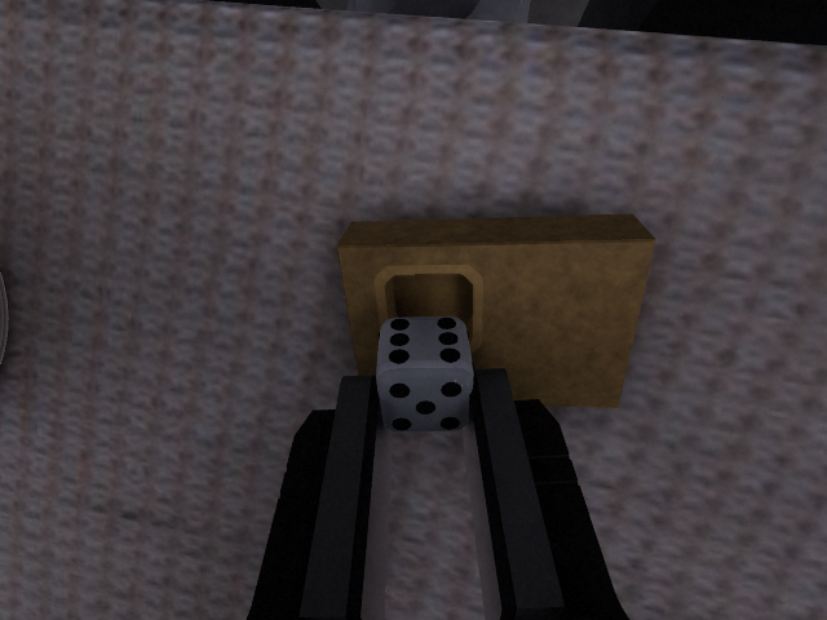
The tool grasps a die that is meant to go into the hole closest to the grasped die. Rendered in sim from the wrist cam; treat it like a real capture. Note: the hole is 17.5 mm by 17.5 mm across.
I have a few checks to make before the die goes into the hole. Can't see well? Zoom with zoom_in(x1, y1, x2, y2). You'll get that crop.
zoom_in(320, 250, 530, 460)
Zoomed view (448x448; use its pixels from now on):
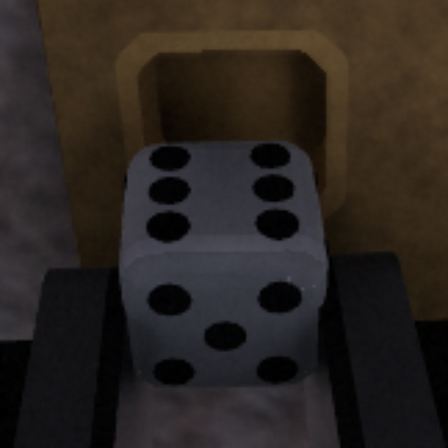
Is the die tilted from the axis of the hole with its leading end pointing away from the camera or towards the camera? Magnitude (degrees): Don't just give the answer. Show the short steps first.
If it were straight, the die would be seen about 36° from end-on
It's seen about 41° from end-on
Its back end leans 41 - 36 = 5° away from the camera, so its leading end points towards the camera
Answer: towards, 5°
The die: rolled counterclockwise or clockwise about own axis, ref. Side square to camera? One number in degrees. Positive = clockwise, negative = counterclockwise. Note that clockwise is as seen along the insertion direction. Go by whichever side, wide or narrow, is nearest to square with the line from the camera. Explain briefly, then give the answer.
Across its leading end, its midline runs from (135, 201) to (305, 197)
Square to the camera, that would run from (135, 202) to (305, 195)
So it's rolled about 1° clockwise
Answer: +1
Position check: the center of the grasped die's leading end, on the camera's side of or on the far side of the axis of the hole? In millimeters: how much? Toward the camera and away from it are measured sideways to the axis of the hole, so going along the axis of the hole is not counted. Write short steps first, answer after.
Leading end at (220, 199), hole at (233, 133)
Gap along the axis ≈ 10.8 mm
Pushed straight in, it lands at (229, 133)
Its miss has a component of 0.9 px away from the camera
Scale that way ≈ 8.92 px/mm
Offset = 0.9 / 8.92 = 0.1 mm
Answer: far side, 0.1 mm
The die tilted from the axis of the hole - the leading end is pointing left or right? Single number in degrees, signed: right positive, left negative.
-7
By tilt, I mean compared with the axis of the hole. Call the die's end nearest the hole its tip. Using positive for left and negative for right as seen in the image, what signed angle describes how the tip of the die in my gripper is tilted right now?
7°
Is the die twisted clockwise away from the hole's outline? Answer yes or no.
Yes
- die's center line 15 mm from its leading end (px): (225, 333)
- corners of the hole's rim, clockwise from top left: (134, 52), (325, 49), (325, 208), (151, 207)
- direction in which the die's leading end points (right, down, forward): [-0.01, -0.60, 0.80]
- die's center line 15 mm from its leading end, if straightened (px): (202, 318)
